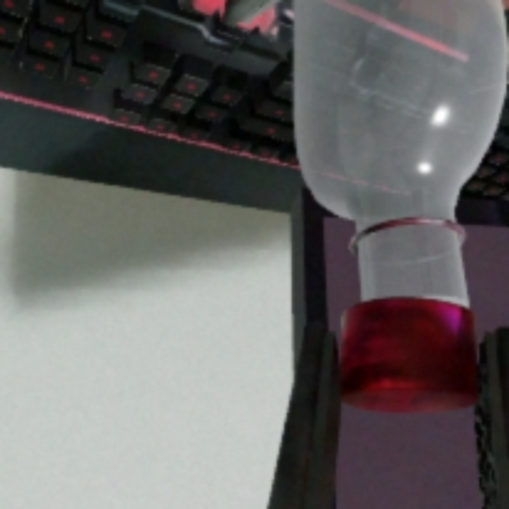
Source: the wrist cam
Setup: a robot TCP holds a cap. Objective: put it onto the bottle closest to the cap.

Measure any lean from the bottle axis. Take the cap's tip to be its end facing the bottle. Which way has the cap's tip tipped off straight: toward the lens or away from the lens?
Away from the lens, by 2°.
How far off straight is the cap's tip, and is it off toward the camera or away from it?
2°, away from the camera
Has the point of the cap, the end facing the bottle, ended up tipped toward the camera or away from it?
Away from it
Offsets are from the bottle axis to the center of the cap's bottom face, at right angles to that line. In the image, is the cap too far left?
Yes
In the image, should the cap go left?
No
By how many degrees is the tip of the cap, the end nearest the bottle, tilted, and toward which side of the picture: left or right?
6° to the right
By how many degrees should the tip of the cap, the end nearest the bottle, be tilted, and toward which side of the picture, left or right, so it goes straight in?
6° to the left
